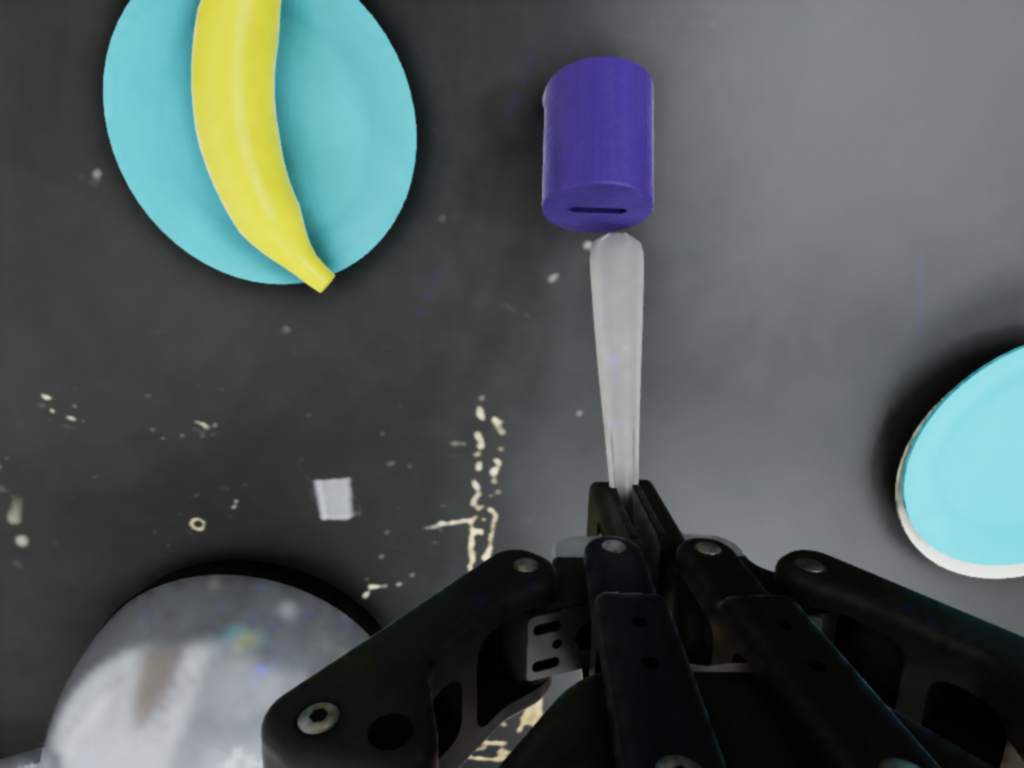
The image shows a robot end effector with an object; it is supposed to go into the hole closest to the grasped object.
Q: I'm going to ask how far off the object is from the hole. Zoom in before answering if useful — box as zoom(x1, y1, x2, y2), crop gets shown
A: zoom(450, 160, 740, 450)
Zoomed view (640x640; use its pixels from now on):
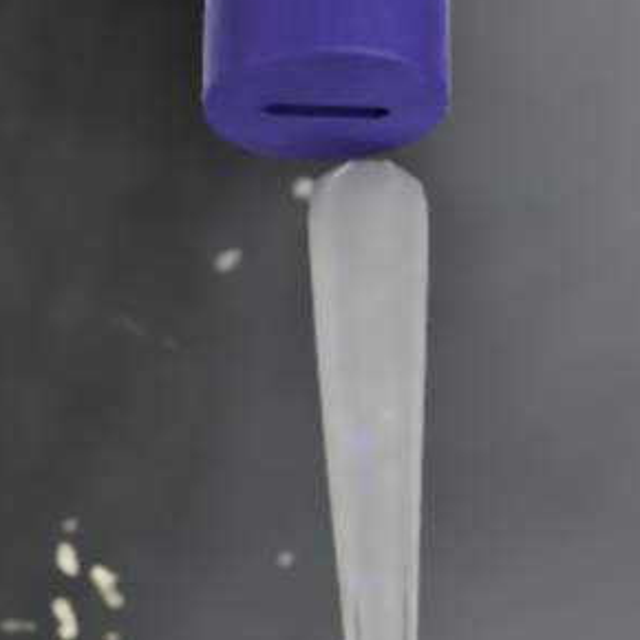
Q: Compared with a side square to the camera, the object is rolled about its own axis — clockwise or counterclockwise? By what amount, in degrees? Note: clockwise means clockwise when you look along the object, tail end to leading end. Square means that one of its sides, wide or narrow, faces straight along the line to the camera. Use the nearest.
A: Clockwise, 11 deg
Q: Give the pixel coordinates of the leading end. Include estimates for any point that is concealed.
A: (366, 162)
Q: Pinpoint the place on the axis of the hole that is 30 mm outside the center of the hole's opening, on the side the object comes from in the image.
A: (321, 337)
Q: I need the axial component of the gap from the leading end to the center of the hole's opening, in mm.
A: 2.9 mm
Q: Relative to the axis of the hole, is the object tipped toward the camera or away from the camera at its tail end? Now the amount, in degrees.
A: Toward, 1 deg
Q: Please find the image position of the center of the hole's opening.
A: (324, 111)
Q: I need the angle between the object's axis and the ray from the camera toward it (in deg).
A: 65 deg
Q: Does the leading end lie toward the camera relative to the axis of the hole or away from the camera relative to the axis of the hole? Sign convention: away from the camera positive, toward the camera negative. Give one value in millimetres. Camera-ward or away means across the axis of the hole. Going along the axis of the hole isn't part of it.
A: 9.7
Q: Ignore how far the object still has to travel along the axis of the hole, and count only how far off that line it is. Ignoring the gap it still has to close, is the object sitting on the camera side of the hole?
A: No
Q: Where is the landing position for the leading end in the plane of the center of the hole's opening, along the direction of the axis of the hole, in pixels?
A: (367, 141)
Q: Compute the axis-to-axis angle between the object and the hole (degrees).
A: 2 deg
